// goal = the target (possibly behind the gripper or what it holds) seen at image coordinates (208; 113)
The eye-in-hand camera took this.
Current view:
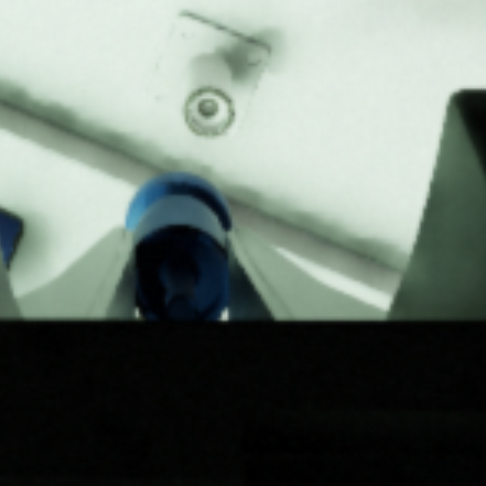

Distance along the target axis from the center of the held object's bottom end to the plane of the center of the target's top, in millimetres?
33 mm
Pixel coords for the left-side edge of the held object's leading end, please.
(125, 222)
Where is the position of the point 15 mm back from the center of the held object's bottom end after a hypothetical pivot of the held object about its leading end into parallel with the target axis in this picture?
(178, 287)
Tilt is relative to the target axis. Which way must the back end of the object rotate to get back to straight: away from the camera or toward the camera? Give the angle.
Away from the camera, 4°
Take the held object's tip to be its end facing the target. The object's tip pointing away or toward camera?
away
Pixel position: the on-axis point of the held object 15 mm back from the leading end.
(180, 280)
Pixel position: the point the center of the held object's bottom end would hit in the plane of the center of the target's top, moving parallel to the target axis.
(180, 115)
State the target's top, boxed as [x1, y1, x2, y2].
[182, 88, 234, 138]
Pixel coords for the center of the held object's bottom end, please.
(179, 223)
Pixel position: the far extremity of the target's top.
(209, 138)
